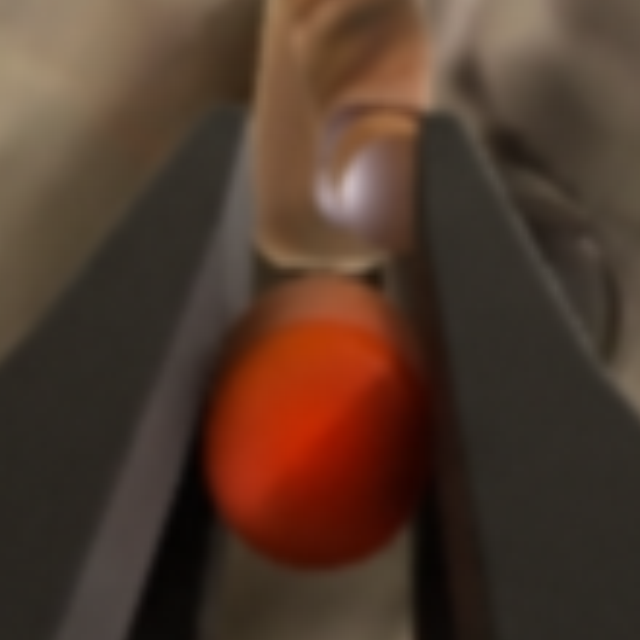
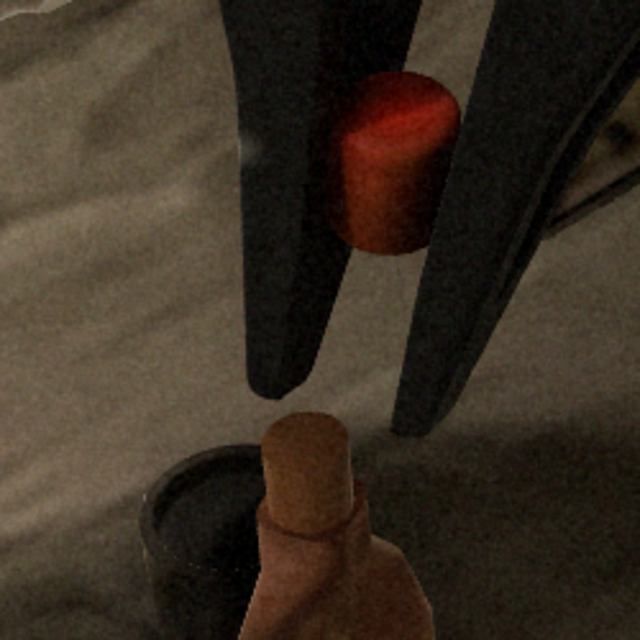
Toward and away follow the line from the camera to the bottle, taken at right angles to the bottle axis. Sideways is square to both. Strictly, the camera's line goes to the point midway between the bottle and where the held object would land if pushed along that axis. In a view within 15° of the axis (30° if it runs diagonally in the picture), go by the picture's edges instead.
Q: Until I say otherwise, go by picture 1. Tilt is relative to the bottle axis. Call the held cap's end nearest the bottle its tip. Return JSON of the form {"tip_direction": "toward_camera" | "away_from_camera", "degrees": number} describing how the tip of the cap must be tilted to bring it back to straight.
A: {"tip_direction": "toward_camera", "degrees": 8}
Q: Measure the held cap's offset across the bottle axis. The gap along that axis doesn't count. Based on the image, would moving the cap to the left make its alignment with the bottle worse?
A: Yes
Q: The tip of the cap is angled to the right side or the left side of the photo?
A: It is angled to the right side.
